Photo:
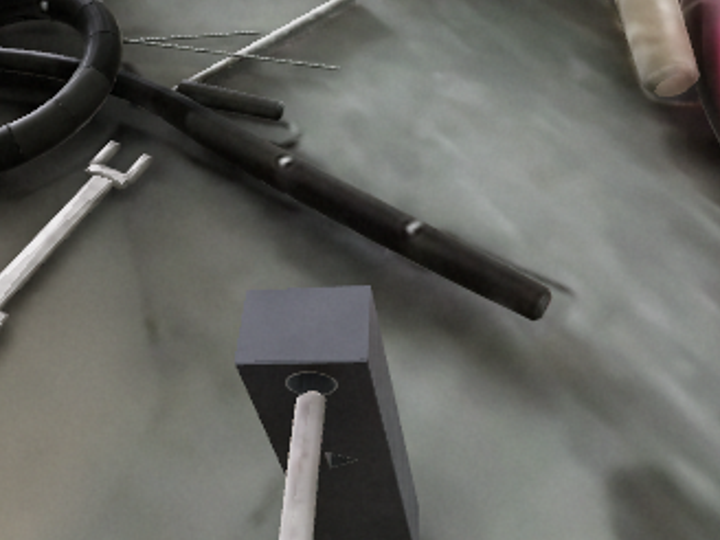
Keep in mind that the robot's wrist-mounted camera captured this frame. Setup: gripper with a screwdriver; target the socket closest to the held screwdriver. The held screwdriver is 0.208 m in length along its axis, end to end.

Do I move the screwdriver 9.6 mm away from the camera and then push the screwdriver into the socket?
Not yet. Swing the screwdriver's back end 2.6 deg toward the camera, pivoting on its leading end. Then make that move, and push it straight in.
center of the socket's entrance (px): (311, 384)
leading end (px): (311, 395)
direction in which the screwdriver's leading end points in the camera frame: [0.10, -0.73, 0.68]
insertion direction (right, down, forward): [0.10, -0.69, 0.71]
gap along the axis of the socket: 7.5 mm
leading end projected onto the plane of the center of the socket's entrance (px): (315, 356)
